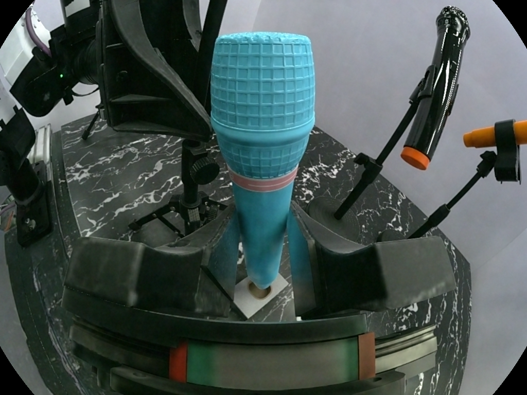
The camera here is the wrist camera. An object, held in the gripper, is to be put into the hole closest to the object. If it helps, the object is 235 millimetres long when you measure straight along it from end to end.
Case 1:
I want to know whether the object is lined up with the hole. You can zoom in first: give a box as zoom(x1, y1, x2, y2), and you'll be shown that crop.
zoom(230, 260, 330, 360)
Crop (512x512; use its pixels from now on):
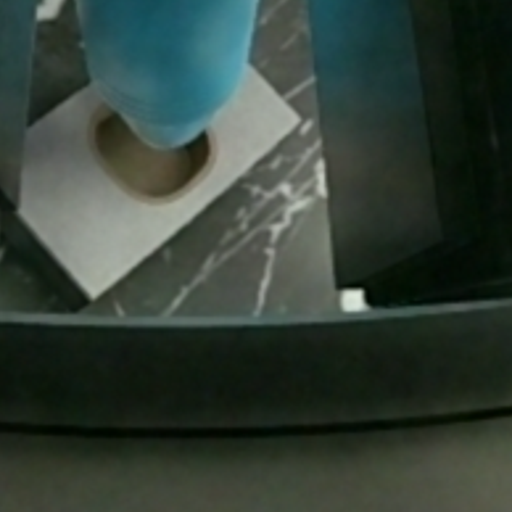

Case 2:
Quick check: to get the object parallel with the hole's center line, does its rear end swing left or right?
Right

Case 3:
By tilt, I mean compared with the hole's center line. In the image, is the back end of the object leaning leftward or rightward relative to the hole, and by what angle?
Leftward, 15.5°

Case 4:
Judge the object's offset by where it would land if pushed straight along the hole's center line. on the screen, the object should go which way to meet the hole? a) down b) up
a

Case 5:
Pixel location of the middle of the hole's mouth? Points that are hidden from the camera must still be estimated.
[153, 141]

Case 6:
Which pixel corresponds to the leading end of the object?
[166, 116]

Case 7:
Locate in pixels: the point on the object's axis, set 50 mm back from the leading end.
[167, 25]

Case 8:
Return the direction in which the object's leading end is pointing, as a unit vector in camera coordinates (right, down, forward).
[-0.01, 0.69, 0.72]

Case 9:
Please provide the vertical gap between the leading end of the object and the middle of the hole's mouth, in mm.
10.0 mm

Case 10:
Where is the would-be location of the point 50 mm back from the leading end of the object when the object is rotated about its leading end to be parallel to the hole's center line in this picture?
[237, 31]

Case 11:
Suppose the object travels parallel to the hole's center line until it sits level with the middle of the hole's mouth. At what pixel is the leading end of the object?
[155, 130]
